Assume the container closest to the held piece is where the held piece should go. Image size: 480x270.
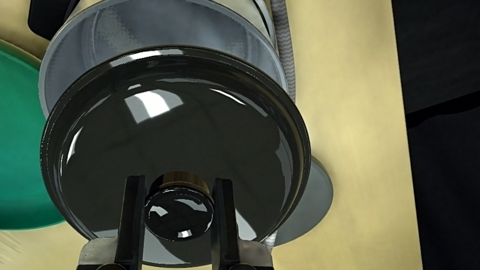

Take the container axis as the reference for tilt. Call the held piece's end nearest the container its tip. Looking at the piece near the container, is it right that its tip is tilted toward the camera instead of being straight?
No

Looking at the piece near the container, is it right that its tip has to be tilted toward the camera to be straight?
Yes

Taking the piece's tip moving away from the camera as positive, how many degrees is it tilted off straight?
12°

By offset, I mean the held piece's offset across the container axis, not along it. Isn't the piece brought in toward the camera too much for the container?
No

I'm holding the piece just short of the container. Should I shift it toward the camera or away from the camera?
I should shift it toward the camera.

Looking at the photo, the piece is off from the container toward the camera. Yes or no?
No

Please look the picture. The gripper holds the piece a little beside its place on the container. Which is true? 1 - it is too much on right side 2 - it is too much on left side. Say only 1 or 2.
1

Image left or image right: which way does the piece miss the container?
Image right
